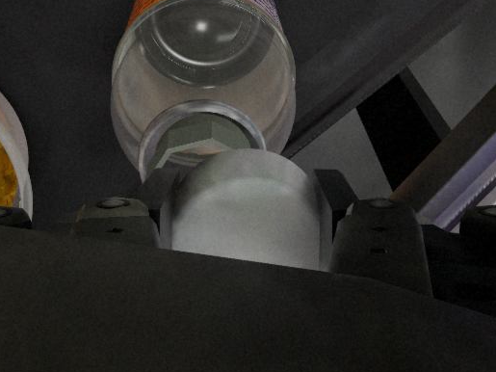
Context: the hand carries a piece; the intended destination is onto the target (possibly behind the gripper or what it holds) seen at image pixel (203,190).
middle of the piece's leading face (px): (245, 215)
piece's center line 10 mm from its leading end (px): (246, 241)
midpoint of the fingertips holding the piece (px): (246, 214)
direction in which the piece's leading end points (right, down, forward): [-0.05, -0.28, 0.96]
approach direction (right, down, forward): [-0.07, -0.28, 0.96]
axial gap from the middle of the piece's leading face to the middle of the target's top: 15 mm
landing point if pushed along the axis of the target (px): (243, 180)
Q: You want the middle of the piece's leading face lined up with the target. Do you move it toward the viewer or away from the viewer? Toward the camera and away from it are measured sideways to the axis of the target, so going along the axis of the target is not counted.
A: away
